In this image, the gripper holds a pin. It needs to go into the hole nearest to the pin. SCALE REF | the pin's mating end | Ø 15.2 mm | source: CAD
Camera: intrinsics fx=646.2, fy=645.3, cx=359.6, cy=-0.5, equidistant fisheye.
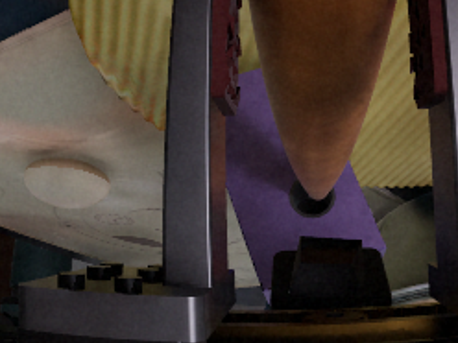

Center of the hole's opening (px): x=312, y=196
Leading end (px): x=317, y=191
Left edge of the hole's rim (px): x=292, y=196
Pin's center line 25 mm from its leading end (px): x=318, y=175
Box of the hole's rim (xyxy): [292, 177, 331, 214]
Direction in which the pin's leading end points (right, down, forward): [-0.07, 0.51, 0.85]

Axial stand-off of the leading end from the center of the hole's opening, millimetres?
Hard to tell at this size: probably 0 to 16 mm. A closer look would help.
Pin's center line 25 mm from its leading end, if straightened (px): x=317, y=170

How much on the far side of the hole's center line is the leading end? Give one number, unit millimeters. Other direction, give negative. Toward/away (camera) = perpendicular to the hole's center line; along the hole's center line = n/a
-1.0

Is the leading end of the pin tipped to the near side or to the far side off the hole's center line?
Far side
